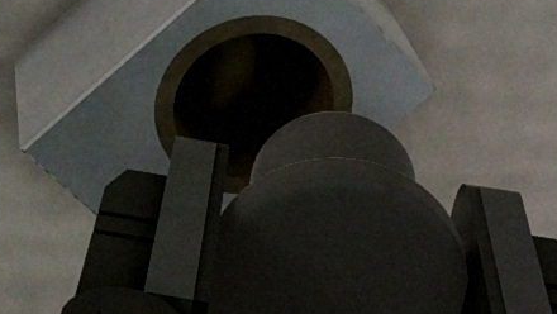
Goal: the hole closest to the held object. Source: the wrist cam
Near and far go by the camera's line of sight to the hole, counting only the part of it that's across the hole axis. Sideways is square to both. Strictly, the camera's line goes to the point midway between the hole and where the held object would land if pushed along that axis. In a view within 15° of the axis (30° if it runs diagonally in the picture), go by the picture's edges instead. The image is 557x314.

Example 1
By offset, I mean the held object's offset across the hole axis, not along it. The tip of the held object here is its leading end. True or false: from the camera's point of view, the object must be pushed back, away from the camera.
False
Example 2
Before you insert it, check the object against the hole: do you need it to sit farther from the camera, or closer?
Closer
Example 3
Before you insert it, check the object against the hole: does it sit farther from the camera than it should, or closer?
Farther
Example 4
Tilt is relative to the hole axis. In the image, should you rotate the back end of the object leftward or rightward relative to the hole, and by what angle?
Rightward, 10°
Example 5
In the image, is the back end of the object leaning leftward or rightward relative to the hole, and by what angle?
Leftward, 10°
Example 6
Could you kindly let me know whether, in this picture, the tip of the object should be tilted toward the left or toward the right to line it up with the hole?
The tip should be tilted toward the left.
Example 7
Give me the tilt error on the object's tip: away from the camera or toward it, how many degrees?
Away from the camera, 5°
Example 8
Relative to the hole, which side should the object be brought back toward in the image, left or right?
Left
